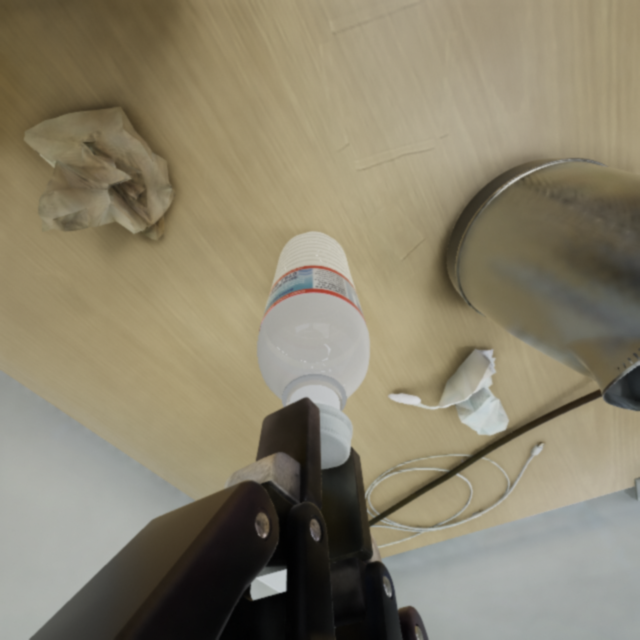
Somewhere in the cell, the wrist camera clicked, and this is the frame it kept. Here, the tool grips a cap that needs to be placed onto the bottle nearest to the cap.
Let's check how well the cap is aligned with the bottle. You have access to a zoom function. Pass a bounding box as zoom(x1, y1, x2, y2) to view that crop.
zoom(260, 390, 360, 490)
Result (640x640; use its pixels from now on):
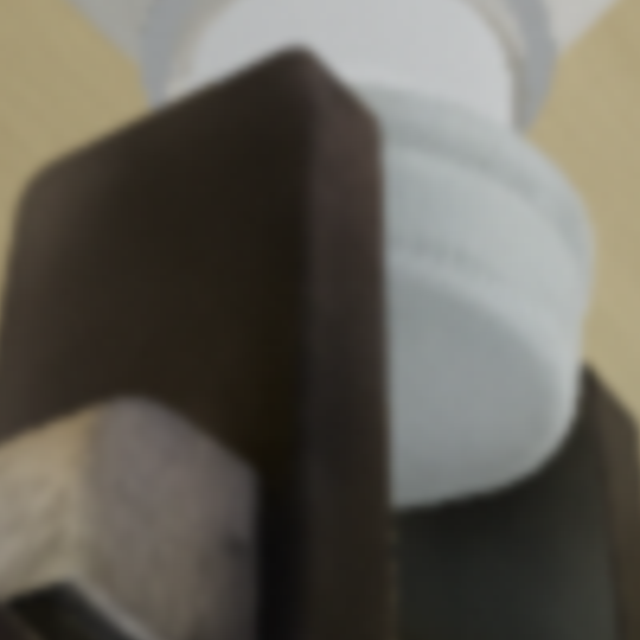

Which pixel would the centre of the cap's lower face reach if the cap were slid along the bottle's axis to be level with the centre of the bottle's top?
[372, 188]

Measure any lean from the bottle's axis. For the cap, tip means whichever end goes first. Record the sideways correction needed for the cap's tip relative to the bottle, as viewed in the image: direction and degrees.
Left, 9°

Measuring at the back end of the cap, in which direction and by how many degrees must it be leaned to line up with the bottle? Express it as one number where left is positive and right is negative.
-9°

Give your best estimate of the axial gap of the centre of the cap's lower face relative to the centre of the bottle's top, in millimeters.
3.2

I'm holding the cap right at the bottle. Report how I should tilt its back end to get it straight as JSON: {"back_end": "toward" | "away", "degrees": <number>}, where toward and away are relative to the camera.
{"back_end": "toward", "degrees": 4}

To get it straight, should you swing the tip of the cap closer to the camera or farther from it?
farther

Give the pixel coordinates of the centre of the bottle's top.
[349, 189]

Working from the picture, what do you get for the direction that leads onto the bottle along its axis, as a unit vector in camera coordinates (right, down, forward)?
[-0.02, -0.51, 0.86]

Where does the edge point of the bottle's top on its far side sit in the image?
[351, 302]

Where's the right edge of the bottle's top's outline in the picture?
[519, 184]

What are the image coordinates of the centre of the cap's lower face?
[373, 227]

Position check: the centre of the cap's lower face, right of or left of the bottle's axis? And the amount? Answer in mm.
1.5 mm right

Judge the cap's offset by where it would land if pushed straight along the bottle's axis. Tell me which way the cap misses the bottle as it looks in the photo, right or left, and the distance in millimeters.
Right, 1.5 millimeters

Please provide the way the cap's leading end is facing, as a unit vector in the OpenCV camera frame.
[0.13, -0.57, 0.81]
